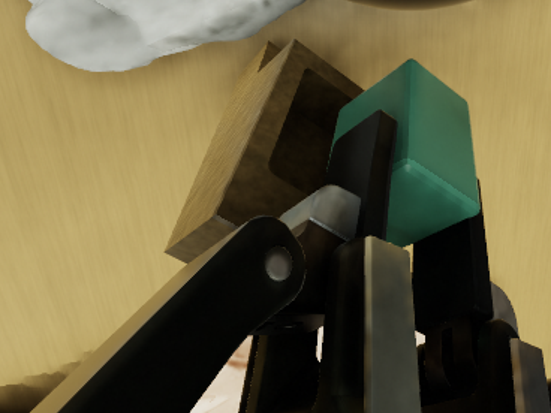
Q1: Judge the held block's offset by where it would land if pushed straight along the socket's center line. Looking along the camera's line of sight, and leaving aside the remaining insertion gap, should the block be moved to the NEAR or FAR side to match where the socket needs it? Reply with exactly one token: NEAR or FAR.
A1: NEAR
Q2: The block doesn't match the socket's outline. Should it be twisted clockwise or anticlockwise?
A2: clockwise
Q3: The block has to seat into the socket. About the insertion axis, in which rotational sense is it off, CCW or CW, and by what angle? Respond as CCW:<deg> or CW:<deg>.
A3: CCW:2
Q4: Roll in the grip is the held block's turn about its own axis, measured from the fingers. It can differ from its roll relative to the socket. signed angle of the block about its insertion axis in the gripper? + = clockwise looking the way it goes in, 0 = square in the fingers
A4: -2°
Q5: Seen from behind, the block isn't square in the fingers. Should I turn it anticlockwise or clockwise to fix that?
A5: clockwise
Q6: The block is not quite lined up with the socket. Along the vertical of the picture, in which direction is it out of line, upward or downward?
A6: Downward
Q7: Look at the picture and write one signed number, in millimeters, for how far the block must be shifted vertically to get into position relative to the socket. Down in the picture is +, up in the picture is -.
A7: -16.9 mm
